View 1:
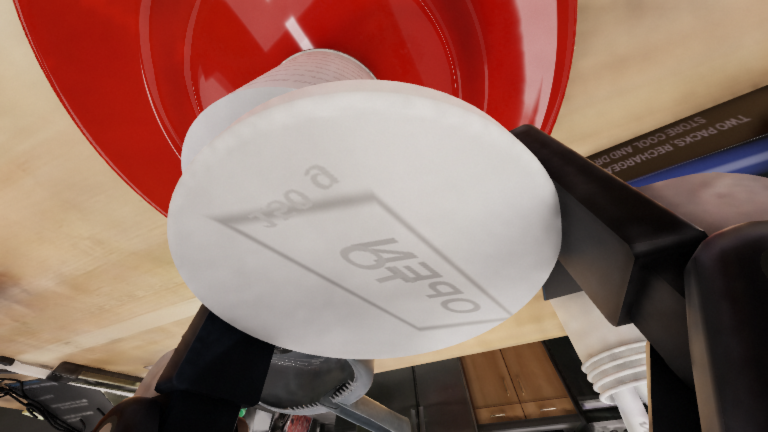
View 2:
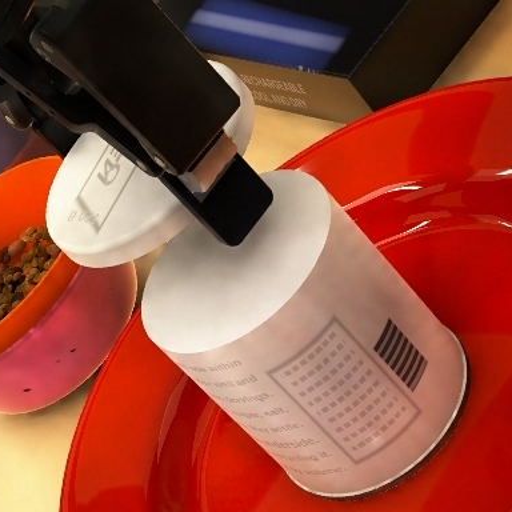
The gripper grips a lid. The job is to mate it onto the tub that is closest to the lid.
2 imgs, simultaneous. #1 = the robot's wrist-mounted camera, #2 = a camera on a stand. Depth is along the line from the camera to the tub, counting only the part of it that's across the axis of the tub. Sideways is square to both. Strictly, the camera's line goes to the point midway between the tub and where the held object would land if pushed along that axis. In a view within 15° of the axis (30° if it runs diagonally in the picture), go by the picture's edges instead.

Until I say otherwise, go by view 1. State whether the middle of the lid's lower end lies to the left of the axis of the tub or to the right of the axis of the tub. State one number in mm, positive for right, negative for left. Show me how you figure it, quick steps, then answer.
Leading end at [371, 259], tub at [302, 203]
Gap along the axis ≈ 29.5 mm
Pushed straight on, it lands at [371, 192]
Its miss has a component of 65.9 px right
Scale that way ≈ 2.94 px/mm
Offset = 65.9 / 2.94 = 22.4 mm
=> 22.4
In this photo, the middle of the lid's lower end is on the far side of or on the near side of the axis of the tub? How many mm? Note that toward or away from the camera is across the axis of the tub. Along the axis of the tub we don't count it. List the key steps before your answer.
View 1: leading end at [371, 259], tub at [302, 203]
View 2: leading end at [154, 169], tub at [232, 258]
Let g be the gap along the axis, d the offset away from view 1's camera, and s the offset to the right in view 1
s ≈ 22.4 mm
In view 1 it looks 7.6 mm out along the axis: 0.63 g + 0.76 d - 0.15 s = 7.6
In view 2 it looks 38.1 mm out along the axis: 0.84 g - 0.26 d + 0.49 s = 38.1
Solving: g = 29.2 mm, d = -9.8 mm
=> Near side, 9.8 mm
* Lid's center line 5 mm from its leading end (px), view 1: [371, 275]
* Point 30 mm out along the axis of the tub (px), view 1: [276, 273]
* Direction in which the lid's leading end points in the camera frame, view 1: [-0.03, -0.63, 0.78]
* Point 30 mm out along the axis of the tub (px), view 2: [176, 199]
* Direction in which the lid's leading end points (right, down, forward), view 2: [0.64, 0.58, 0.50]
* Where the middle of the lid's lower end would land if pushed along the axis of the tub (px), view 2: [207, 225]
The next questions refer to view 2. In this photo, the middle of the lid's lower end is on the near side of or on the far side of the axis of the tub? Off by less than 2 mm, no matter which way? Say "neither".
Far side
